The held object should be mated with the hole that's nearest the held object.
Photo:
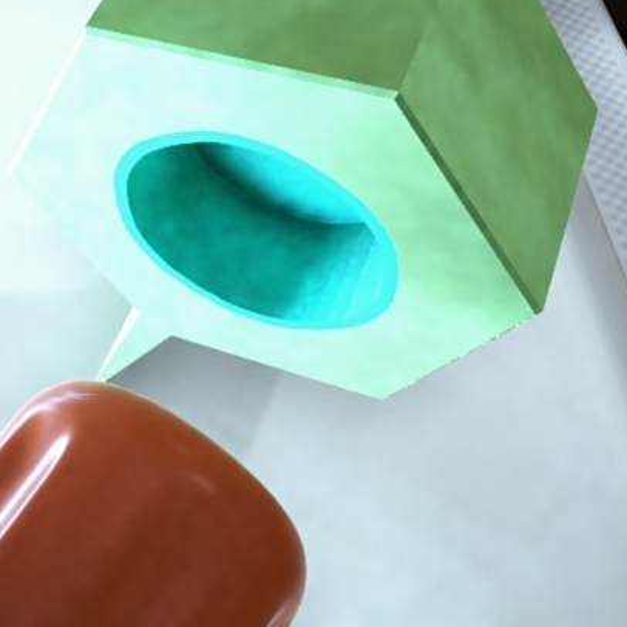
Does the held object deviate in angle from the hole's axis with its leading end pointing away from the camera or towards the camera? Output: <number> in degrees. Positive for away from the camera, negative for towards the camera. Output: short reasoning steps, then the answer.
If it were straight, the held object would be seen about 68° from end-on
It's seen about 75° from end-on
Its back end leans 75 - 68 = 7° away from the camera, so its leading end points towards the camera
Final answer: -7
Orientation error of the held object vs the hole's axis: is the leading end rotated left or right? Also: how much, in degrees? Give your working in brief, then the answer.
Leading end at (187, 463)
10 mm back along its center line: (124, 554)
If it were straight, that would be at (143, 562)
The difference has a component of 21.1 px left
At about 11.43 px/mm, that's 21.1 / 11.43 = 1.8 mm
Its back end leans asin(1.8 / 10) = 10° that way, so its leading end points right
Final answer: 10° right
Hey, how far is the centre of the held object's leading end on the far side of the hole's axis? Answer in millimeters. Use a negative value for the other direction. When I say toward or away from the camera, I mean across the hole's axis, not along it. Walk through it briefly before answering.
Leading end at (187, 463), hole at (250, 238)
Gap along the axis ≈ 32.2 mm
Pushed straight in, it lands at (303, 205)
Its miss has a component of 52.0 px towards the camera
Scale that way ≈ 5.06 px/mm
Offset = 52.0 / 5.06 = 10.3 mm
Final answer: -10.3
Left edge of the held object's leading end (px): (71, 377)
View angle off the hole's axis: 57°
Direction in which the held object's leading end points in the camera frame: [0.58, -0.70, 0.41]
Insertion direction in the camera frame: [0.41, -0.73, 0.55]
